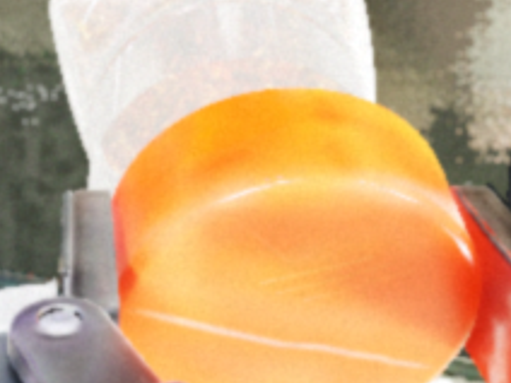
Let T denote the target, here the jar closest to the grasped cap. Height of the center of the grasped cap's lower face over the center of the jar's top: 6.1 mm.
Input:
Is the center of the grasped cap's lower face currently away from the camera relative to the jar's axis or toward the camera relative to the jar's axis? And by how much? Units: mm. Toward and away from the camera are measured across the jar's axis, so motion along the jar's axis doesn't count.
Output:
Away, 3.7 mm
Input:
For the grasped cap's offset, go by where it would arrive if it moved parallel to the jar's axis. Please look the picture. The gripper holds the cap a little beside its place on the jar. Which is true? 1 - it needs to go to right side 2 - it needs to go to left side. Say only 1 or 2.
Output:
2
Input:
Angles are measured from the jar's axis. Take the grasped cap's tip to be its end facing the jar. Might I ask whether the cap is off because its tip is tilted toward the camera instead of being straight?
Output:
Yes
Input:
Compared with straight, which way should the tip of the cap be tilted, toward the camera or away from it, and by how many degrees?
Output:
Away from the camera, 3.9°
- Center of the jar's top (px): [238, 190]
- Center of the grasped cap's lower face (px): [275, 225]
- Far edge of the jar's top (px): [260, 301]
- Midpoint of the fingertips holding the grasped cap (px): [273, 233]
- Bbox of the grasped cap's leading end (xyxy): [105, 85, 445, 341]
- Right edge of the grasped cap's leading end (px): [445, 193]
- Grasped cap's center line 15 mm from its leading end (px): [290, 292]
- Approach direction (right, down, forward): [-0.04, -0.53, 0.85]
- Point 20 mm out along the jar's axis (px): [252, 270]
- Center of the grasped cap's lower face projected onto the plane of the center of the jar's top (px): [270, 202]
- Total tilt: 4.0 degrees
